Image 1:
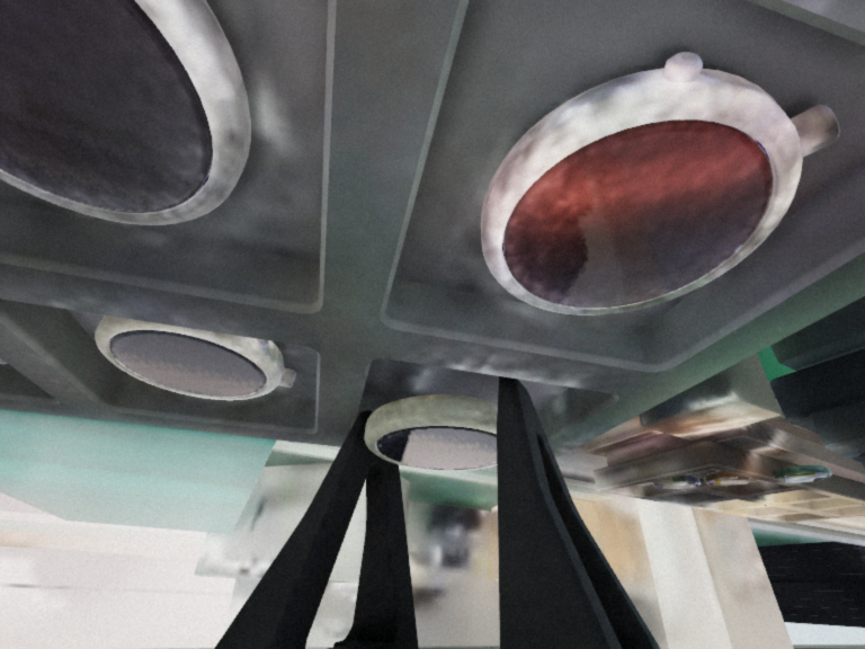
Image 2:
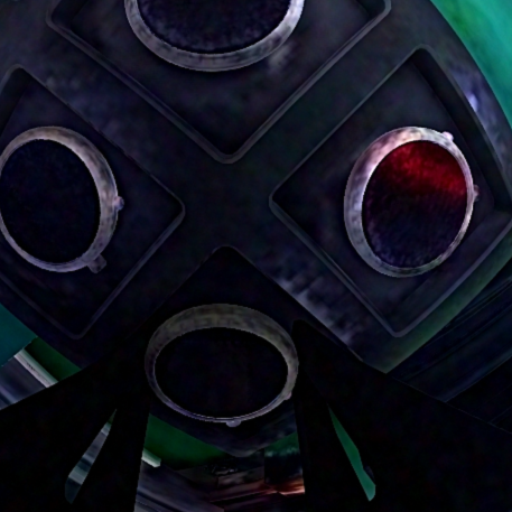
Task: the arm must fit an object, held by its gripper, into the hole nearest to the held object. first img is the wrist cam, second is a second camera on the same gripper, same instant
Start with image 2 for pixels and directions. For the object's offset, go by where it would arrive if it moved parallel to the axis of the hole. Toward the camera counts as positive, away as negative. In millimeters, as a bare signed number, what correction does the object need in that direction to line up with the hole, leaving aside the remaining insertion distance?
-6
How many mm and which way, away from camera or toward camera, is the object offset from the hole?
6 mm toward the camera.
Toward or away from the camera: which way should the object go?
Away from the camera
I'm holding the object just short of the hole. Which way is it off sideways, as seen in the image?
Left.
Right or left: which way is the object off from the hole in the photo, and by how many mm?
Left, 4 mm
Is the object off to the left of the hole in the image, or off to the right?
It's off to the left.
